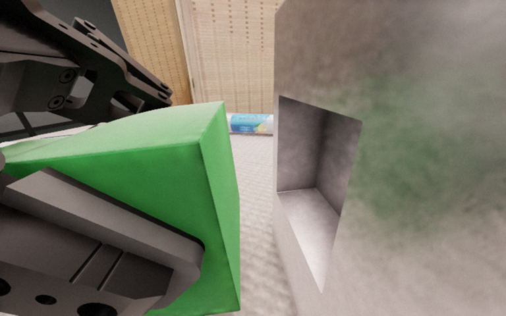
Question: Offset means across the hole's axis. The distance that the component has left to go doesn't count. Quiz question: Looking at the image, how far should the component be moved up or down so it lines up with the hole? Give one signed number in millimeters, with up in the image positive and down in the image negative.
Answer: +1.0 mm
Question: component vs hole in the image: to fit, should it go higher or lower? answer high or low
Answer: high
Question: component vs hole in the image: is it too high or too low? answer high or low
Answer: low
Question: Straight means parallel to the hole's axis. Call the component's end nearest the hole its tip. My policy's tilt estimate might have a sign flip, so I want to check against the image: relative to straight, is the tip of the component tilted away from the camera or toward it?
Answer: The tip is tilted toward the camera.
